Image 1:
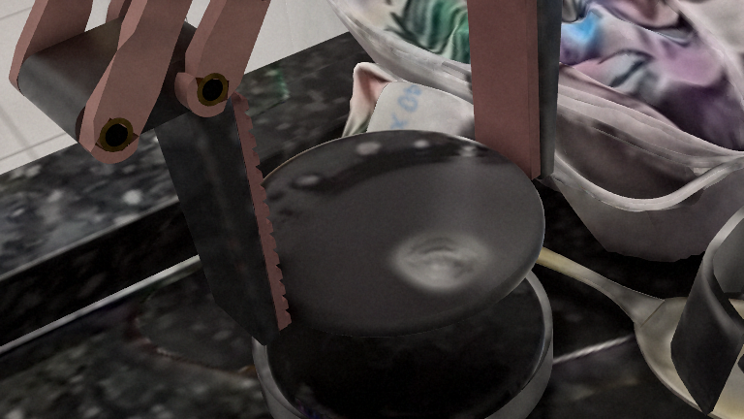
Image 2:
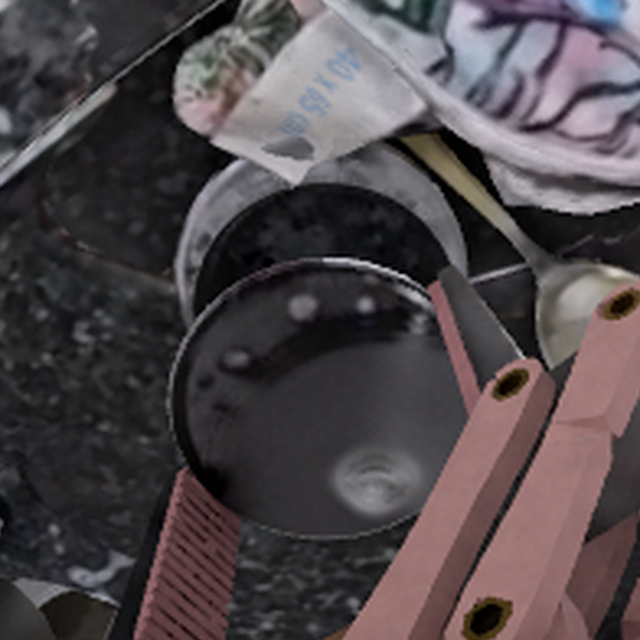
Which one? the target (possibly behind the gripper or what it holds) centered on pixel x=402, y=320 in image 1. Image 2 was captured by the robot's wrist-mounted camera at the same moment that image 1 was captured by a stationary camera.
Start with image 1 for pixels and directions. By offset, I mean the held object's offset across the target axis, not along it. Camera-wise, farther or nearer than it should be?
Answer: Nearer

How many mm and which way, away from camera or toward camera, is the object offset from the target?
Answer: 6 mm toward the camera.

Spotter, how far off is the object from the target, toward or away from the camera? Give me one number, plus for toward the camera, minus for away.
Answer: +6 mm
